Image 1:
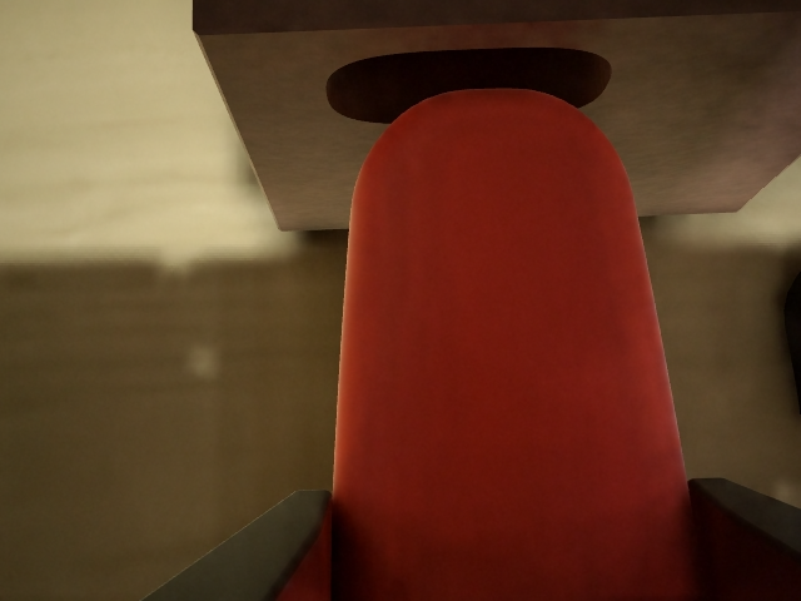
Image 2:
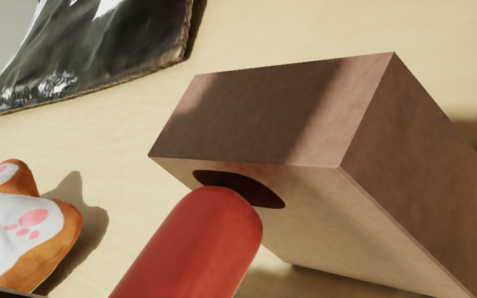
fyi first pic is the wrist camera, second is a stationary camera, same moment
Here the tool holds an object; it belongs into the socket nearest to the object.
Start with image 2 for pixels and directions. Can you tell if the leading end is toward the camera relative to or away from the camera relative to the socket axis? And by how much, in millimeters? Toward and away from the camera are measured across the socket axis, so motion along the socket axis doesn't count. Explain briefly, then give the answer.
Image 2: leading end at (235, 196), socket at (236, 189)
Image 1: leading end at (484, 107), socket at (467, 88)
Let g be the gap along the axis, d the offset away from image 2's camera, and s the offset to the right in image 2
s ≈ 0.6 mm
In image 2 it looks 2.3 mm out along the axis: 0.96 g + 0.28 d = 2.3
In image 1 it looks 2.0 mm across the axis (right is positive): -0.87 d + 0.5 s = 2.0
Solving: g = 3.0 mm, d = -2.0 mm
=> Toward, 2.0 mm
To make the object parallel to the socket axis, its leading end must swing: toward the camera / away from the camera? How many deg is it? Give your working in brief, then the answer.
If it were straight, the object would be seen about 74° from end-on
It's seen about 72° from end-on
Its rear end leans 74 - 72 = 2° toward the camera, so its leading end points away from the camera
=> Toward, 2°
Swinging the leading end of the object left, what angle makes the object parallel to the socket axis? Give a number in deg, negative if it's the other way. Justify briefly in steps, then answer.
Leading end at (235, 196)
30 mm back along its center line: (182, 277)
If it were straight, that would be at (189, 282)
The difference has a component of 8.4 px left
At about 3.38 px/mm, that's 8.4 / 3.38 = 2.5 mm
Its rear end leans asin(2.5 / 30) = 5° that way, so its leading end points right
=> 5
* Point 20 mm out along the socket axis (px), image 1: (476, 236)
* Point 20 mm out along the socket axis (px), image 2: (207, 244)
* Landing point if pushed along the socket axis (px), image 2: (239, 188)
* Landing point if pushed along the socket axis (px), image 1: (482, 86)
